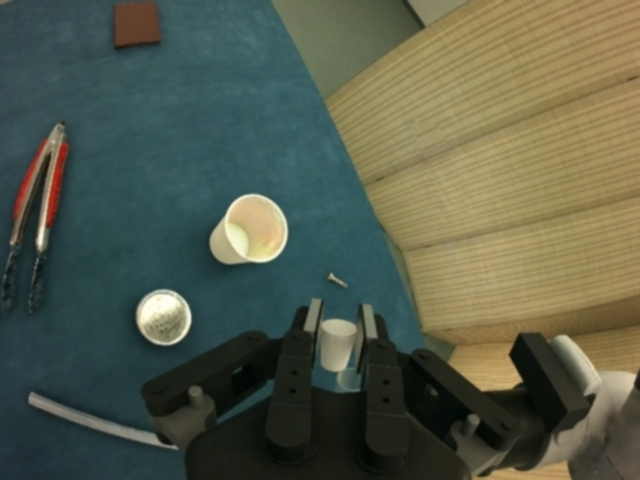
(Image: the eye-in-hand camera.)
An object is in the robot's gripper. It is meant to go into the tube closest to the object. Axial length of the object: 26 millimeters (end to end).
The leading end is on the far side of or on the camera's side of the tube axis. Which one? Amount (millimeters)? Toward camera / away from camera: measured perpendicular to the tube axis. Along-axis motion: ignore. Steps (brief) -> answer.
Leading end at (333, 365), tube at (352, 378)
Gap along the axis ≈ 16.7 mm
Pushed straight in, it lands at (330, 383)
Its miss has a component of 8.4 px towards the camera
Scale that way ≈ 1.13 px/mm
Offset = 8.4 / 1.13 = 7.4 mm
So: 7.4 mm to the camera's side
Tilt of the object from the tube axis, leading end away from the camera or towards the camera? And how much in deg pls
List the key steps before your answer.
If it were straight, the object would be seen about 45° from end-on
It's seen about 57° from end-on
Its tail end leans 57 - 45 = 12° away from the camera, so its leading end points towards the camera
So: 12 deg towards
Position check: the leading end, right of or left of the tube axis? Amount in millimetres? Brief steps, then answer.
Leading end at (333, 365), tube at (352, 378)
Gap along the axis ≈ 16.7 mm
Pushed straight in, it lands at (330, 383)
Its miss has a component of 20.8 px left
Scale that way ≈ 1.57 px/mm
Offset = 20.8 / 1.57 = 13.2 mm
So: 13.2 mm left
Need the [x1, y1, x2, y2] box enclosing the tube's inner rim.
[338, 368, 367, 389]
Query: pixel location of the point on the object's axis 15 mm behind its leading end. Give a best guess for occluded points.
(336, 343)
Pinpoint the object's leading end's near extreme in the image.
(331, 371)
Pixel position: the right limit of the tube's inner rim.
(367, 380)
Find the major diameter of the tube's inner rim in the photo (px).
29
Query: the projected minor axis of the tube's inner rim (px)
20
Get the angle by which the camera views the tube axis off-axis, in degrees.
43
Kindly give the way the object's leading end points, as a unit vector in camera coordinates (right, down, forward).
[-0.11, 0.98, 0.17]
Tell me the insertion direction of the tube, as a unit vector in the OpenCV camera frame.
[-0.08, 0.93, 0.37]
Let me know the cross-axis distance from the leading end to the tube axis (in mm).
15.2
